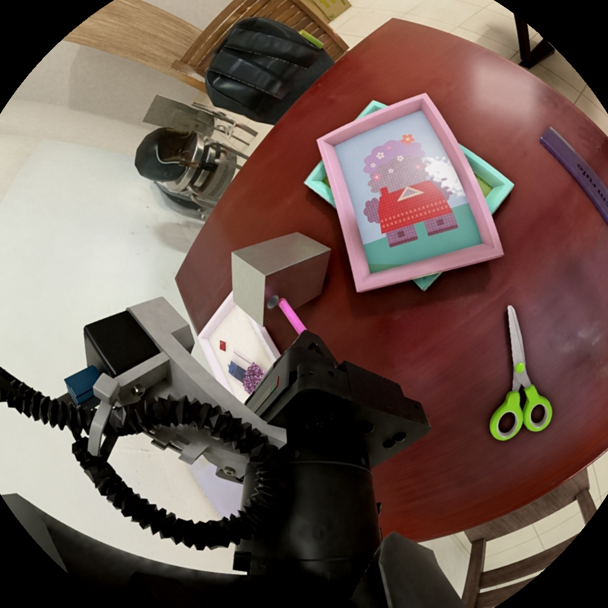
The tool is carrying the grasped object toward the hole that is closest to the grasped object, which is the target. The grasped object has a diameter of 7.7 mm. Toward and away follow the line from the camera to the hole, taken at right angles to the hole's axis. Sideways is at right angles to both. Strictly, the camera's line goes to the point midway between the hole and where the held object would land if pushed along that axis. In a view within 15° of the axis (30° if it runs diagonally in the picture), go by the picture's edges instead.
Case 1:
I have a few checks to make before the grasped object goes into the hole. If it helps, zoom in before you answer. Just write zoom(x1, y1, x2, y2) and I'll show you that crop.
zoom(240, 260, 340, 360)
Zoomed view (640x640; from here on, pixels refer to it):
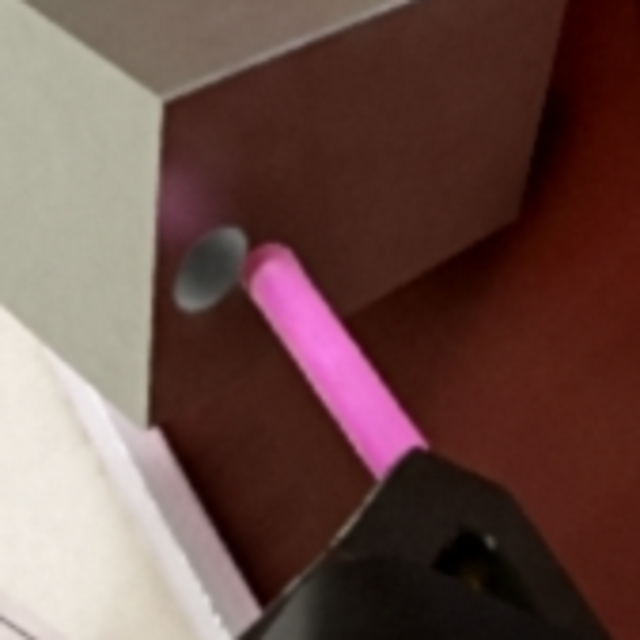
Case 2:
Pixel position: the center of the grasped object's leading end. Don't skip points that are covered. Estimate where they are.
(261, 261)
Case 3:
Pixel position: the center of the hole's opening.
(211, 269)
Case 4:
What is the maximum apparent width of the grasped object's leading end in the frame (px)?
58
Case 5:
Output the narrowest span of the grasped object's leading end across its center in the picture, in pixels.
35
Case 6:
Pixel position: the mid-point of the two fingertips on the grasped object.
(426, 509)
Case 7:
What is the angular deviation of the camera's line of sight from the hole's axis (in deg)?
56
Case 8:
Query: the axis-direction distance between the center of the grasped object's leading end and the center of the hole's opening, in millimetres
6.6
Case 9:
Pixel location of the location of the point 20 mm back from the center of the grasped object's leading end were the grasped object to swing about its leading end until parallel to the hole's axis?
(367, 340)
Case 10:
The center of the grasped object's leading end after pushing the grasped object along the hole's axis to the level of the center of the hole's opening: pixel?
(229, 236)
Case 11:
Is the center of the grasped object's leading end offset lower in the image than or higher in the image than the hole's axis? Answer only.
higher
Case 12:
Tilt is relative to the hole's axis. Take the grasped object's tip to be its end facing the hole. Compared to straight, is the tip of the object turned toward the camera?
No
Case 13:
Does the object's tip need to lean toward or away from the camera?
It needs to lean toward the camera.
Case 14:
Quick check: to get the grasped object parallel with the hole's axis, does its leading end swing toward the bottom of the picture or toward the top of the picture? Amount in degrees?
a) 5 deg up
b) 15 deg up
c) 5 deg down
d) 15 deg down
d
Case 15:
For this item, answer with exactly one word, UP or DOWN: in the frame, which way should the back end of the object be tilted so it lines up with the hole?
UP
